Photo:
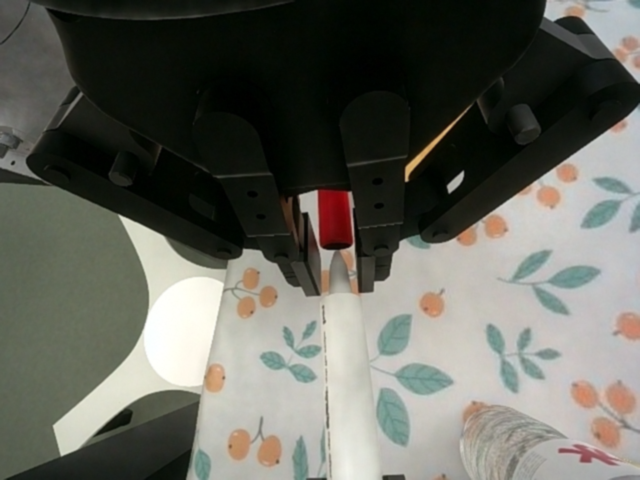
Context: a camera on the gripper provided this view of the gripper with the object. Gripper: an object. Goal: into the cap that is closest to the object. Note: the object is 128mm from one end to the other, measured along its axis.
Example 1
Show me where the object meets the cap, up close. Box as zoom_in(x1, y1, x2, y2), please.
zoom_in(290, 220, 390, 320)
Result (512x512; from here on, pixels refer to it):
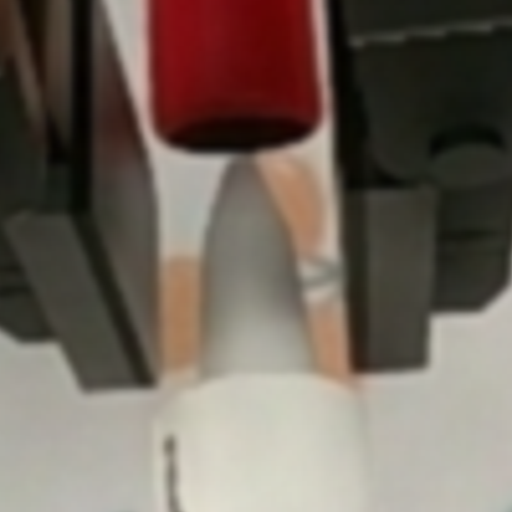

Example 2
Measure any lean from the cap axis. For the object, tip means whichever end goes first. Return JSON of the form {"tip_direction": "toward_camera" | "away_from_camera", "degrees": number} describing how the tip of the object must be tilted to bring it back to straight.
{"tip_direction": "toward_camera", "degrees": 21.4}

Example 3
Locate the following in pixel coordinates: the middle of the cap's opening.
x=238, y=135

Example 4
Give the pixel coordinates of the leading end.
x=241, y=165

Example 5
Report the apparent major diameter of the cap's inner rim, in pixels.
146 px

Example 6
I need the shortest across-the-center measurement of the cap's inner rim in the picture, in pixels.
38 px

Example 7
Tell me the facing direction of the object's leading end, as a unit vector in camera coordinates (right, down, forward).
[-0.03, -0.79, 0.61]

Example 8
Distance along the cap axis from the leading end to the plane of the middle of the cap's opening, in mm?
3.0 mm

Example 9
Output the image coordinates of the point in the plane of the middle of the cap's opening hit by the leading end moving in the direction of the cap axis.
x=239, y=134

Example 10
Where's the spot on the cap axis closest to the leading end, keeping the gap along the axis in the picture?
x=241, y=166
